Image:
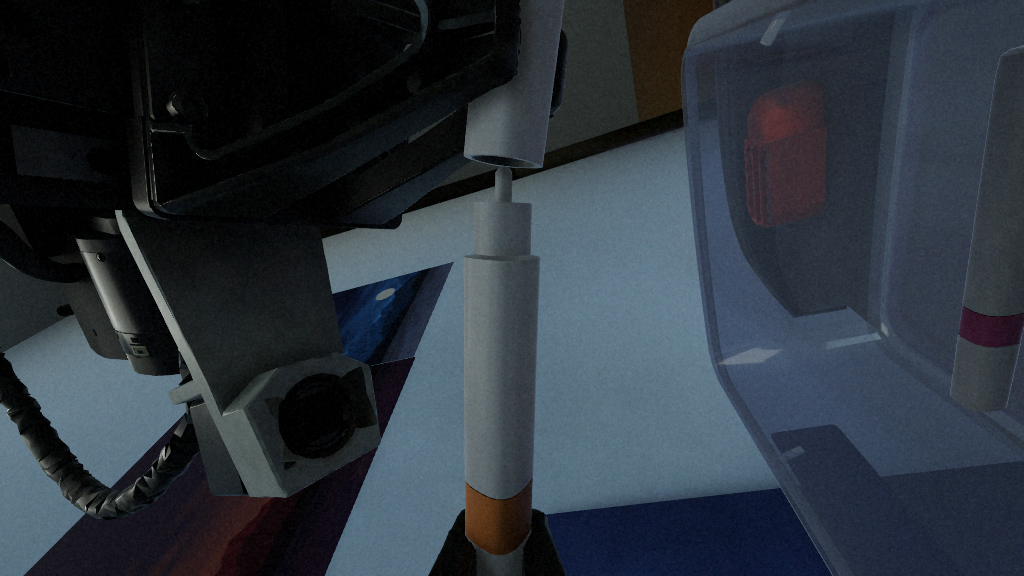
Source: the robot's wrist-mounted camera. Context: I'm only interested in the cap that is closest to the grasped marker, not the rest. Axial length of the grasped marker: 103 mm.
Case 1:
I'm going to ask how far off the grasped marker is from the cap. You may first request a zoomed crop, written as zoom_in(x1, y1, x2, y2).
zoom_in(370, 110, 610, 350)
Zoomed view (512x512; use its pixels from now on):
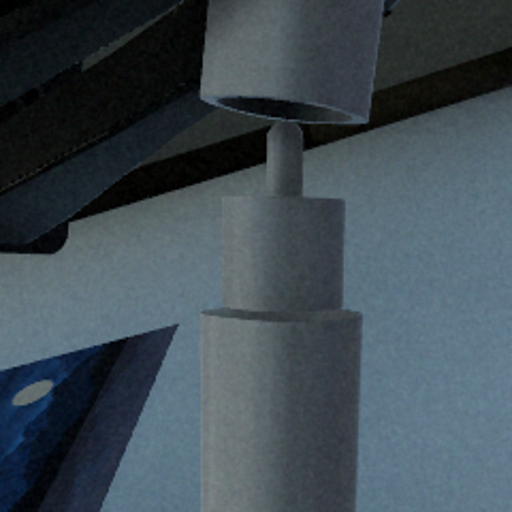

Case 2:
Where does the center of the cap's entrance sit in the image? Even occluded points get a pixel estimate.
[285, 110]

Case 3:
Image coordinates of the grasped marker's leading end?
[285, 120]

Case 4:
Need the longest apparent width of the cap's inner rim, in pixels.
136

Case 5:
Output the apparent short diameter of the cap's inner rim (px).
19

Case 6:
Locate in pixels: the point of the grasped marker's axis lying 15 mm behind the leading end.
[283, 304]

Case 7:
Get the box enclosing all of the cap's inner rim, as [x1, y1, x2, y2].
[217, 96, 352, 122]

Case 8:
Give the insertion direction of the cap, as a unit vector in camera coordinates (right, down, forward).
[0.12, -0.97, -0.19]

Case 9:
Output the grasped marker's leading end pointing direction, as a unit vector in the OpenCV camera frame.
[0.02, -0.98, -0.19]

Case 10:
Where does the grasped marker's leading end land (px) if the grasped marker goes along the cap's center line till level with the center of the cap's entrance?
[286, 109]

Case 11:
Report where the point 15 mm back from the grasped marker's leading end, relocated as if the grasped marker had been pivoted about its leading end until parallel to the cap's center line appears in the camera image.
[264, 303]

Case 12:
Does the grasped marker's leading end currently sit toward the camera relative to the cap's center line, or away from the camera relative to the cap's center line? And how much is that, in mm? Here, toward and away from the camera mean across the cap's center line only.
0.4 mm toward

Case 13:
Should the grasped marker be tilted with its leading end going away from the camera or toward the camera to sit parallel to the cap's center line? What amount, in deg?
1° toward
